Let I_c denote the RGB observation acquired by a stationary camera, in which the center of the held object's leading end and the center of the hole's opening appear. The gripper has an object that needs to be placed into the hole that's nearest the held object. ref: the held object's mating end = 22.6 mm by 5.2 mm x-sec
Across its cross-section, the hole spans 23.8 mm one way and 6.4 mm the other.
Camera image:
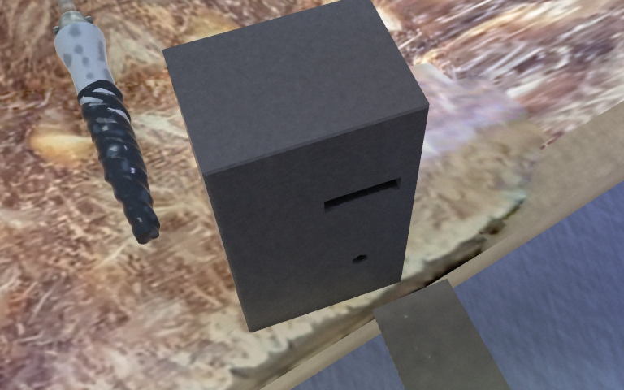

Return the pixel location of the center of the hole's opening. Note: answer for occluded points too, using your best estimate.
[362, 195]
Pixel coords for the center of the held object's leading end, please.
[410, 298]
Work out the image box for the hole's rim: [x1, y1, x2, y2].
[324, 177, 401, 213]
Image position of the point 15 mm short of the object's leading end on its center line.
[434, 346]
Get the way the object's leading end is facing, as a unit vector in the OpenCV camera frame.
[-0.33, -0.74, 0.59]
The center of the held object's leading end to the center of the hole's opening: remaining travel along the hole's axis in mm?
34.6 mm
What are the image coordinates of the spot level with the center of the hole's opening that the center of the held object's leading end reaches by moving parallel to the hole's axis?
[363, 195]
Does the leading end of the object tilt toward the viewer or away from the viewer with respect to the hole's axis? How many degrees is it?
6° away
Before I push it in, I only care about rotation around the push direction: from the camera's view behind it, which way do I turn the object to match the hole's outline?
Clockwise
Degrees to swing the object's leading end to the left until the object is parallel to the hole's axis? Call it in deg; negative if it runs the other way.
-1
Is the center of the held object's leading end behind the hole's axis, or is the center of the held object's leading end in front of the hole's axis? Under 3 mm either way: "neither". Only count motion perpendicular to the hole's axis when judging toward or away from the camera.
neither
